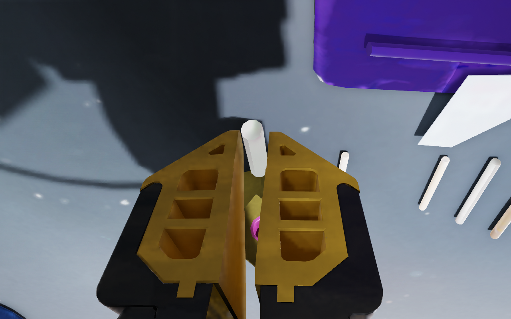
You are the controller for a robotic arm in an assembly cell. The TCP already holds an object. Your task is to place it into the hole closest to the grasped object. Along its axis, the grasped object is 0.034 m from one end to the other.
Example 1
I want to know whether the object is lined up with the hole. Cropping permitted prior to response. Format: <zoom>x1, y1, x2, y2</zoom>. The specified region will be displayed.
<zoom>190, 120, 350, 280</zoom>
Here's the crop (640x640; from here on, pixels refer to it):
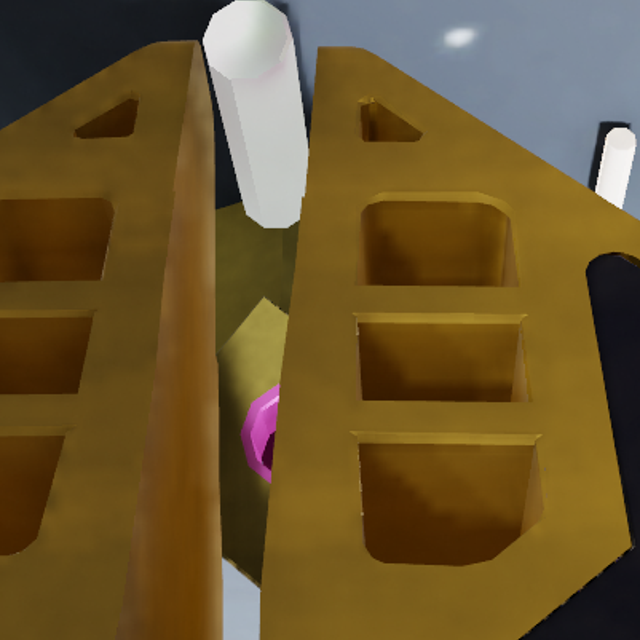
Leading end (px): x=277, y=195
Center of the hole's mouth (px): x=292, y=434
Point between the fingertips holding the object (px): x=265, y=88
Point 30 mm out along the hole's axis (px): x=279, y=389
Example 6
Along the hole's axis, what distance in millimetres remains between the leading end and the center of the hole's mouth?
Hard to tell when looking along the axis: about 21 to 41 mm. A side view would settle it.
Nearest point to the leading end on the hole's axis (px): x=278, y=388
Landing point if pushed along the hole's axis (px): x=291, y=269
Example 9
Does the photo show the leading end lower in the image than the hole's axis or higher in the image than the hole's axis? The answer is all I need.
Higher
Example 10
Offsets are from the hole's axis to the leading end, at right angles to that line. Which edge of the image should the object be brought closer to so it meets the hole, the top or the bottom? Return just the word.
bottom
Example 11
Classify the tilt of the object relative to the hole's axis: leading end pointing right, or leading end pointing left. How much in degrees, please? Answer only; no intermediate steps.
Right, 1.2 degrees
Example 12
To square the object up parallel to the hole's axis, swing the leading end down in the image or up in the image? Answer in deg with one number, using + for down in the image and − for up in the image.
-4.9
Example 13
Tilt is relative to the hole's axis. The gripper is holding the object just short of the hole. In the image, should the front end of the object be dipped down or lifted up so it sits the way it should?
up
